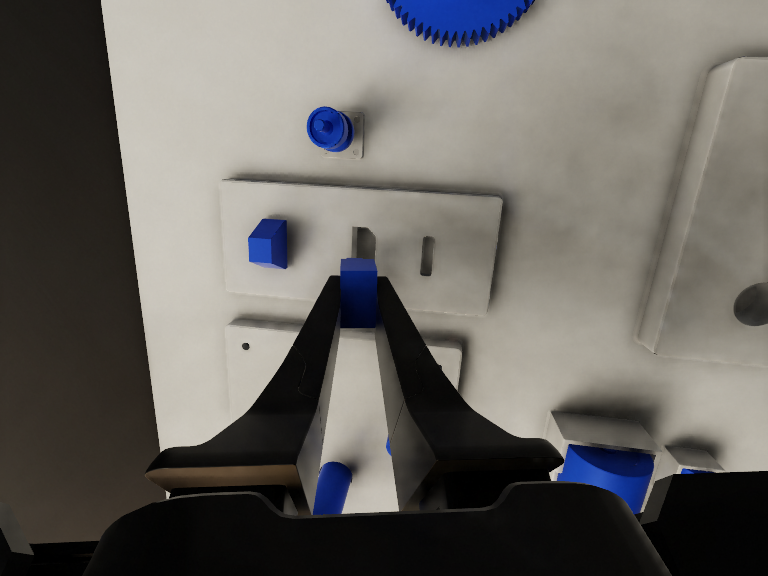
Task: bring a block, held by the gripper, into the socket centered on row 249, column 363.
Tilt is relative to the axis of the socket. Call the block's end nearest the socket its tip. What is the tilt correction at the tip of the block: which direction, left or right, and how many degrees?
Right, 12.6°
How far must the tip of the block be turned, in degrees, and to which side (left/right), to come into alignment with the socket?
12.6 degrees, right
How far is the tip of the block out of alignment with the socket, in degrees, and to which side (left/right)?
12.6 degrees, left
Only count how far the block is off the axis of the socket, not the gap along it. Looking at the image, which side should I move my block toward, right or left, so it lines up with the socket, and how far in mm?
Right, 1.1 mm
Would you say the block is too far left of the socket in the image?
Yes
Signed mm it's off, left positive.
1.1 mm
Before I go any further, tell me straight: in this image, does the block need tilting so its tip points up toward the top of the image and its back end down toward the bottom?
No
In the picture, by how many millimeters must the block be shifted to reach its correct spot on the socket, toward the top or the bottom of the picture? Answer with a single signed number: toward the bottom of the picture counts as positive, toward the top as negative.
-9.8 mm
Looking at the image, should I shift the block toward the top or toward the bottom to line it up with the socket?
Shift it toward the top of the image.
